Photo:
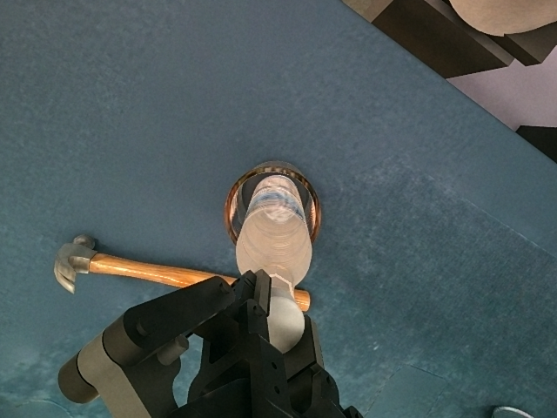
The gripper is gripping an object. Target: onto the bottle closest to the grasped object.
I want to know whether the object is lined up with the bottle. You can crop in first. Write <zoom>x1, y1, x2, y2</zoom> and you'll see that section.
<zoom>200, 240, 320, 360</zoom>
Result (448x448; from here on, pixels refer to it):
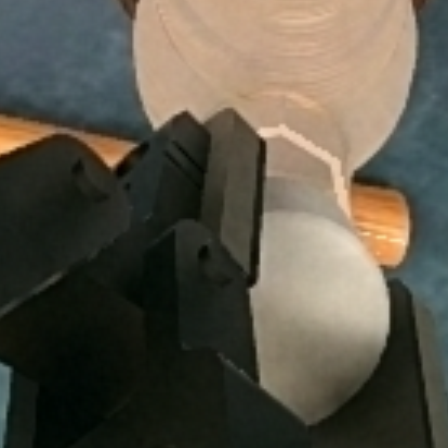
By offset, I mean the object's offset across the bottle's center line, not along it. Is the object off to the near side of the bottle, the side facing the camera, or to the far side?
far
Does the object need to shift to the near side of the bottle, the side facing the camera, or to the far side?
near
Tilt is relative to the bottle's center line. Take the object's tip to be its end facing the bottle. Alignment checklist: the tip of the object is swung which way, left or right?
left
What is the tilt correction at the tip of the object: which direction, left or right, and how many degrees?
Right, 11°
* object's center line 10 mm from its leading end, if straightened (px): (258, 322)
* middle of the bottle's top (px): (267, 203)
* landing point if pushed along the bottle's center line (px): (262, 244)
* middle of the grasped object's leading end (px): (260, 281)
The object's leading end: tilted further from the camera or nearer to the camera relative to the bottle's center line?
further
